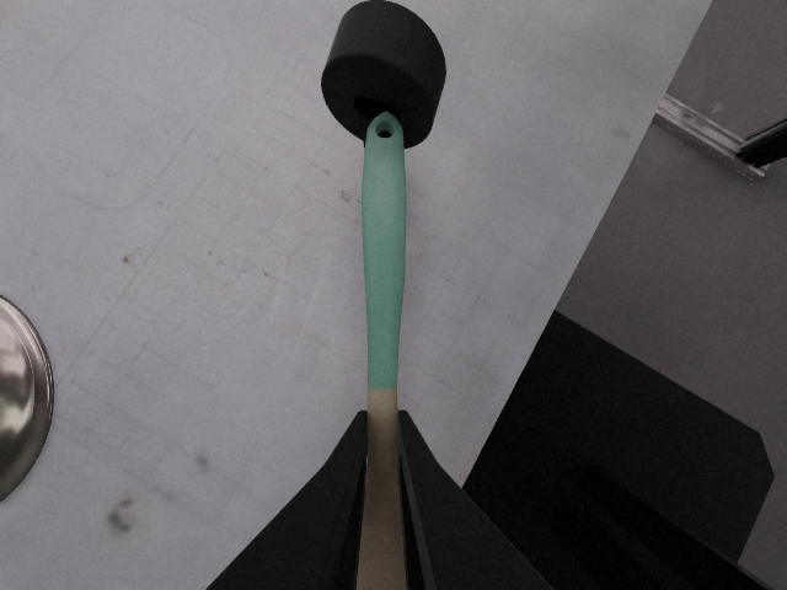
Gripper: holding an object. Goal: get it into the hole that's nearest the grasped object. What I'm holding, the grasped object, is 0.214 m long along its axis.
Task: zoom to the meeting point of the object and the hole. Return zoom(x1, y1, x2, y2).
zoom(240, 50, 460, 270)
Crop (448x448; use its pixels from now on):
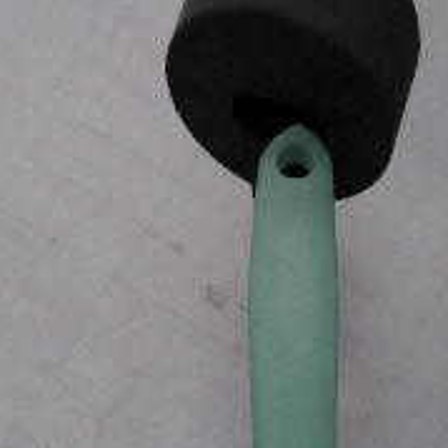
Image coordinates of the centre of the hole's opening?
(279, 124)
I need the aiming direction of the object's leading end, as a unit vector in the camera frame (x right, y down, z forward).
[0.00, -1.00, 0.08]
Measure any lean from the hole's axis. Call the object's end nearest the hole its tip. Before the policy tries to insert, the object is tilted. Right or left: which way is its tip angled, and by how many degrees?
Left, 15 degrees
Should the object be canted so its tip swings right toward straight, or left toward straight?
Right
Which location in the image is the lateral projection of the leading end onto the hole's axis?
(277, 131)
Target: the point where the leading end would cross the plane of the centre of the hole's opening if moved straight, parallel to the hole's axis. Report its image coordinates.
(299, 127)
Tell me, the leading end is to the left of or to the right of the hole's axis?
right
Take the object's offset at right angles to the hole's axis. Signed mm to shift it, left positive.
3.8 mm
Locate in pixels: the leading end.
(297, 134)
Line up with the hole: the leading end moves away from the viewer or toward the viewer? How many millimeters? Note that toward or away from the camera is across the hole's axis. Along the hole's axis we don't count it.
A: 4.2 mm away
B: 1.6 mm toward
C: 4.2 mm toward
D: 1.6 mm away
D
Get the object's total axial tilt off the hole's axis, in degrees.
16 deg
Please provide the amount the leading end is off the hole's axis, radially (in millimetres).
4.1 mm
